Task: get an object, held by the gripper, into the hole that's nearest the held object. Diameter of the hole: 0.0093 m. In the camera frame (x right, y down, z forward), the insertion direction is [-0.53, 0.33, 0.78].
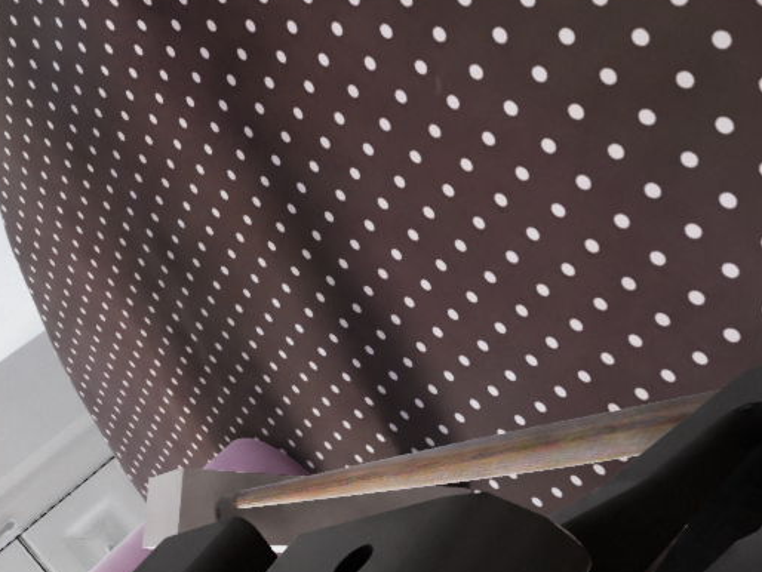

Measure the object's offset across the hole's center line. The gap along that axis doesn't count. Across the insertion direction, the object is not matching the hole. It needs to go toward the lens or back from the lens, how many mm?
Toward the lens, 2.0 mm.
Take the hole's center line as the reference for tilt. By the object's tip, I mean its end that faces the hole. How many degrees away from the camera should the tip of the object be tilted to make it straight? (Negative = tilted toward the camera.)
3°
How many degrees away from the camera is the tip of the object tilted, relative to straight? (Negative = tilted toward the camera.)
-3°
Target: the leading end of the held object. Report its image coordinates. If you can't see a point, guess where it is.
[240, 499]
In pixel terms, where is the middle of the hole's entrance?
[229, 510]
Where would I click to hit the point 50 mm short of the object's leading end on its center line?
[329, 483]
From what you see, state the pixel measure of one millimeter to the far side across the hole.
3.3
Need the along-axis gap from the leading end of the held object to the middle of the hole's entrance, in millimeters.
3.9 mm
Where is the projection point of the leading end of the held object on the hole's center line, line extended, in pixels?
[235, 509]
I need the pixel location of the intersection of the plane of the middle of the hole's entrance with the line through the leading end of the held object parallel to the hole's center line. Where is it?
[234, 500]
